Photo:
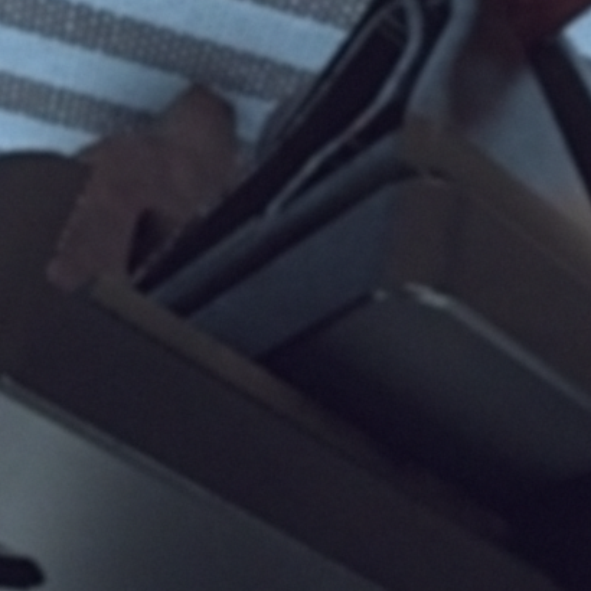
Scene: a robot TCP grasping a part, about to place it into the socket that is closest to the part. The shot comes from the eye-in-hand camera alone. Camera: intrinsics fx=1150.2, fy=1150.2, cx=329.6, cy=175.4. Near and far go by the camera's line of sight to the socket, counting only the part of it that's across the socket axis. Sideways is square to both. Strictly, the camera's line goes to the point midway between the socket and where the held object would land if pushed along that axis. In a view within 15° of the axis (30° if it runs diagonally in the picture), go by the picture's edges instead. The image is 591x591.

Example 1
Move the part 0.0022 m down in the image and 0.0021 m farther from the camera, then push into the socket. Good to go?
Not yet. Turn the part 6.6° counterclockwise, as seen from its back end. Then make that move, and slide it straight in.
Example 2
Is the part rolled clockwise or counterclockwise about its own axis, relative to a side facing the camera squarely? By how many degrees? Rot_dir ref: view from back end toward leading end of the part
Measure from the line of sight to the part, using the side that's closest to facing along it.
Counterclockwise, 25.3°
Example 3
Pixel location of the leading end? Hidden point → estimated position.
[289, 163]
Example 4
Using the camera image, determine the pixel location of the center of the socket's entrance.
[182, 265]
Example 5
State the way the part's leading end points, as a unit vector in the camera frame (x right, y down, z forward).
[-0.64, 0.46, 0.62]
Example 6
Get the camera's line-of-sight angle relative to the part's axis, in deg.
50.6°
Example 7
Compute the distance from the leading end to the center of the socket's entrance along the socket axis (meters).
0.0333 m
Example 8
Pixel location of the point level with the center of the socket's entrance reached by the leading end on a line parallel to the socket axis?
[167, 261]
